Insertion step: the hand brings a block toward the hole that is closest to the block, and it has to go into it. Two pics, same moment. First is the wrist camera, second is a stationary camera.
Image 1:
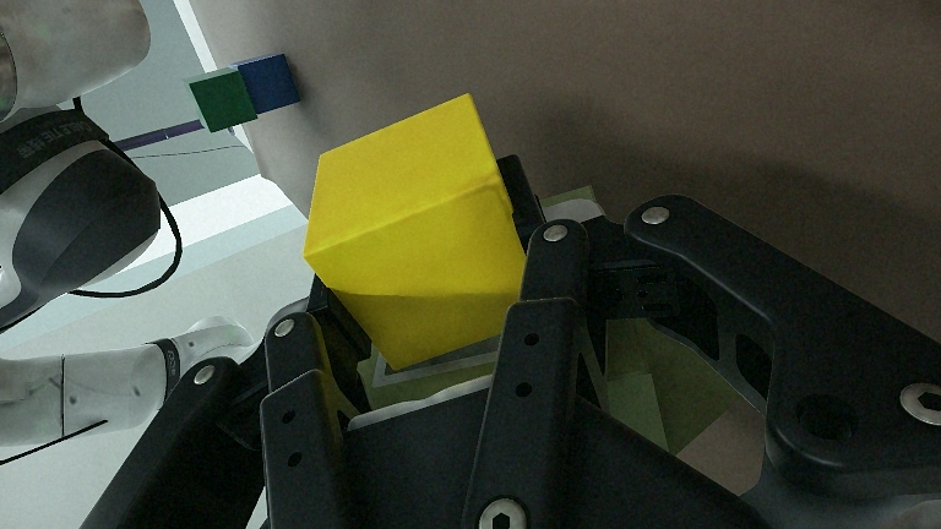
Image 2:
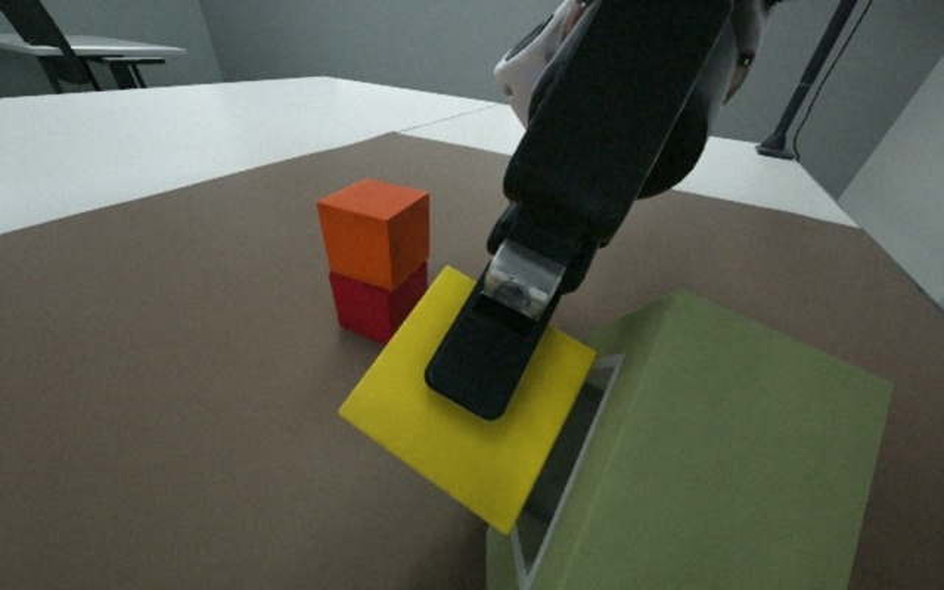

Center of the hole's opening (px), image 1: [465, 298]
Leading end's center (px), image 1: [461, 287]
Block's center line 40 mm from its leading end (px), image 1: [409, 189]
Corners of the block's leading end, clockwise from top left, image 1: [390, 264], [516, 216], [553, 316], [394, 372]
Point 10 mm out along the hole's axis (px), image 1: [454, 276]
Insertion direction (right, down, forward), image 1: [0.35, 0.73, 0.58]
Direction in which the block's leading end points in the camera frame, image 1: [0.34, 0.68, 0.65]
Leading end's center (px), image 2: [537, 436]
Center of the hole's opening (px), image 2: [553, 446]
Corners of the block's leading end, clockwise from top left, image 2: [554, 380], [599, 352], [508, 538], [490, 500]
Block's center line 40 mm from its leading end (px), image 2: [430, 366]
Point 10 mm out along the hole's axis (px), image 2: [523, 430]
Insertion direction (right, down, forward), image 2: [0.89, 0.44, -0.15]
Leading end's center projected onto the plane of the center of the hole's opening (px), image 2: [554, 445]
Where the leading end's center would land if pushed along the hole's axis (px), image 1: [467, 298]
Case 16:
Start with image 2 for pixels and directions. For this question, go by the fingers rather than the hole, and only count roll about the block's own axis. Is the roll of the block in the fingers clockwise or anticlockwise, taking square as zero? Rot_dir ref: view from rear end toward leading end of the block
Anticlockwise
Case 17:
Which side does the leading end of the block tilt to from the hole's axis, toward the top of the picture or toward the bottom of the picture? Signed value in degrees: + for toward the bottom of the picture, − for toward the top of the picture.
5
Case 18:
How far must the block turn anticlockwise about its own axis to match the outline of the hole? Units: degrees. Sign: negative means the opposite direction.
-9
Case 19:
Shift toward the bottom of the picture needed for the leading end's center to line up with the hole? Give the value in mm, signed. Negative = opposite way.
0.4
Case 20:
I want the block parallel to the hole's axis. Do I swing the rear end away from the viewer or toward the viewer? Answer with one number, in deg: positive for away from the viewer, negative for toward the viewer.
0
